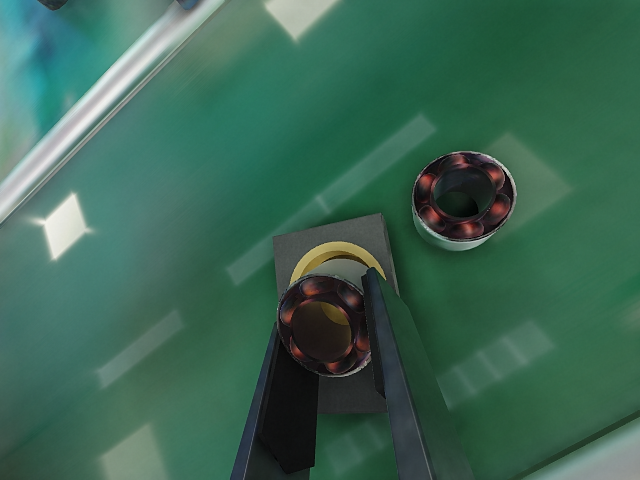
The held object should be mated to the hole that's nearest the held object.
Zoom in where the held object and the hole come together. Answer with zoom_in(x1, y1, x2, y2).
zoom_in(230, 210, 430, 410)
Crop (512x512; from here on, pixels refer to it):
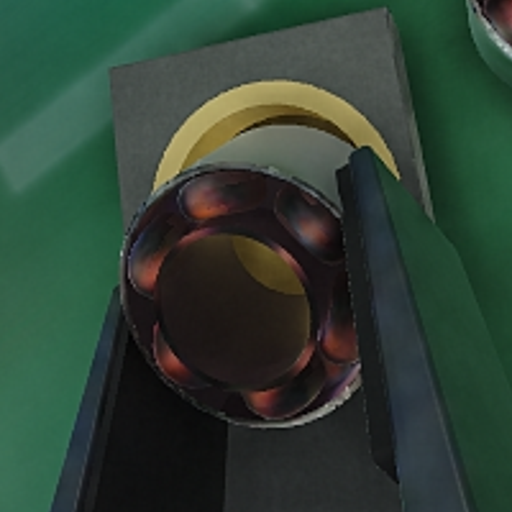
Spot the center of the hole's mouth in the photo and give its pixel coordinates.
[270, 210]
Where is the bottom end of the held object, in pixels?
[291, 233]
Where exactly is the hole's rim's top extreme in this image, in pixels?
[269, 103]
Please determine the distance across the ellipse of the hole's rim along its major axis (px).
219 px
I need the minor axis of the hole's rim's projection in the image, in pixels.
206 px
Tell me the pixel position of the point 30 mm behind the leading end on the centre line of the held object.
[246, 292]
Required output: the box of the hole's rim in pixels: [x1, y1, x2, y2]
[172, 103, 378, 321]
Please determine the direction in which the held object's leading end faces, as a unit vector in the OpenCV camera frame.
[0.32, -0.13, 0.94]
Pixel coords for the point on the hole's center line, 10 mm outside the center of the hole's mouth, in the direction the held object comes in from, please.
[257, 209]
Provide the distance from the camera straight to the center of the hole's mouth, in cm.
16.3 cm
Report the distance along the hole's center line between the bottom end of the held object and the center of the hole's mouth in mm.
7.1 mm
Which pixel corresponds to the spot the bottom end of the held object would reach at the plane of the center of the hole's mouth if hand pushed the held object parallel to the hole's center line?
[299, 232]
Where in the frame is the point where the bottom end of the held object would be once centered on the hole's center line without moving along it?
[261, 209]
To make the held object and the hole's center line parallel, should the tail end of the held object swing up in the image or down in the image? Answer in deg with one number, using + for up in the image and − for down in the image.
18
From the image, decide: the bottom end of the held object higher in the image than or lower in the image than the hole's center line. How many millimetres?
Lower, 4.7 mm
